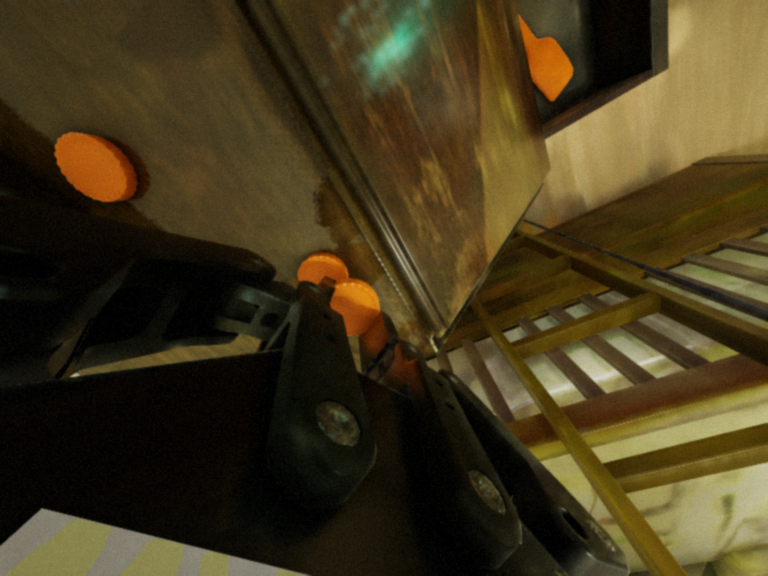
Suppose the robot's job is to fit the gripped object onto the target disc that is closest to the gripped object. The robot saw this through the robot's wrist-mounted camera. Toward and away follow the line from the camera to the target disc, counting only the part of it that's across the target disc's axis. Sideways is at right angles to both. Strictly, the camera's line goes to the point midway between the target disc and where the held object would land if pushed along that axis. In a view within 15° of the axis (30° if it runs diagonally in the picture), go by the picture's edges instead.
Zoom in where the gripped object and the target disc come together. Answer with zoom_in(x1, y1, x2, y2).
zoom_in(260, 210, 470, 420)
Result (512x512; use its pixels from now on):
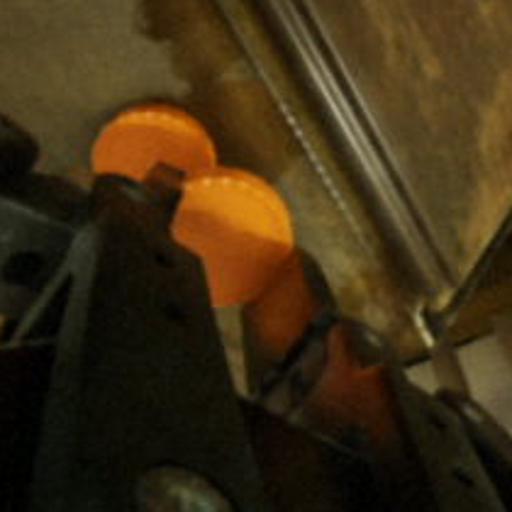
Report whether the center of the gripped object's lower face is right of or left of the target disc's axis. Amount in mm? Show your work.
Leading end at [221, 231], target disc at [152, 169]
Gap along the axis ≈ 25.0 mm
Pushed straight on, it lands at [230, 185]
Its miss has a component of 78.9 px right
Scale that way ≈ 3.81 px/mm
Offset = 78.9 / 3.81 = 20.7 mm
Answer: 20.7 mm right
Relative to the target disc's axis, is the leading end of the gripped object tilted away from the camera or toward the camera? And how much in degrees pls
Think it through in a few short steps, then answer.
If it were straight, the gripped object would be seen about 31° from end-on
It's seen about 26° from end-on
Its rear end leans 31 - 26 = 5° toward the camera, so its leading end points away from the camera
Answer: 5 deg away
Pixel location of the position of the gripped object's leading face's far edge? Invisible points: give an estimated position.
[199, 288]
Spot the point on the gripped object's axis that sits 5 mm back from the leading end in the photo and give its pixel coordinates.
[219, 241]
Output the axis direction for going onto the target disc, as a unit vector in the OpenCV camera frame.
[-0.03, -0.44, 0.90]
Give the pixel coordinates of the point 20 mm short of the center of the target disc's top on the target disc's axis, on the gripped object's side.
[134, 203]
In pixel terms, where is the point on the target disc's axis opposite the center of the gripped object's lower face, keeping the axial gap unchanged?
[129, 213]
